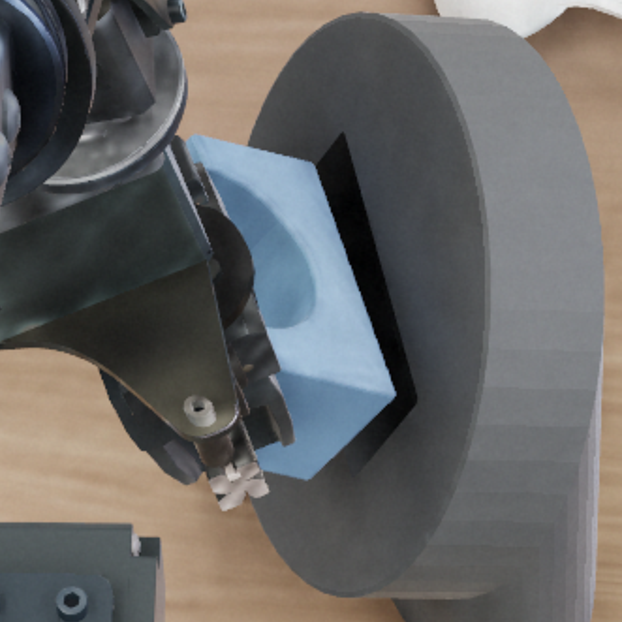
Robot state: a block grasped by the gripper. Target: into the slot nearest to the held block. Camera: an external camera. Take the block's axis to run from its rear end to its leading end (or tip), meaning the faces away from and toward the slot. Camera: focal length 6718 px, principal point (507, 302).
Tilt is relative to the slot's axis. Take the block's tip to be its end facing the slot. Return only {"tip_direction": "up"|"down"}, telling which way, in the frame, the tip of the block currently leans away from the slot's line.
{"tip_direction": "down"}
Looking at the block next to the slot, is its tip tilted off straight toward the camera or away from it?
Its tip is tilted off away from the camera.
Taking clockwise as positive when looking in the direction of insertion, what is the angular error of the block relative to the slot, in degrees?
-8°
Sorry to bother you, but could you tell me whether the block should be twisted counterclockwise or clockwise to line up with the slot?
Clockwise
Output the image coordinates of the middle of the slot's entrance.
(348, 304)
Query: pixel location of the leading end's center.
(312, 321)
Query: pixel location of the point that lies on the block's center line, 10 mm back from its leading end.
(273, 309)
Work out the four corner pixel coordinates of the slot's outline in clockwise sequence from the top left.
(342, 124), (418, 400), (353, 485), (280, 212)
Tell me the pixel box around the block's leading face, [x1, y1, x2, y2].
[228, 156, 399, 488]
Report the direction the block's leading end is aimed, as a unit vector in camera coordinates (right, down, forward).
[0.75, 0.23, 0.63]
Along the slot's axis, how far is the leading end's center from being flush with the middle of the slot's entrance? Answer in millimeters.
9 mm
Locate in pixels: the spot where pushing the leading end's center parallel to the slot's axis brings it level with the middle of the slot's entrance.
(353, 322)
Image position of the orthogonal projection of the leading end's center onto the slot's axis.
(307, 303)
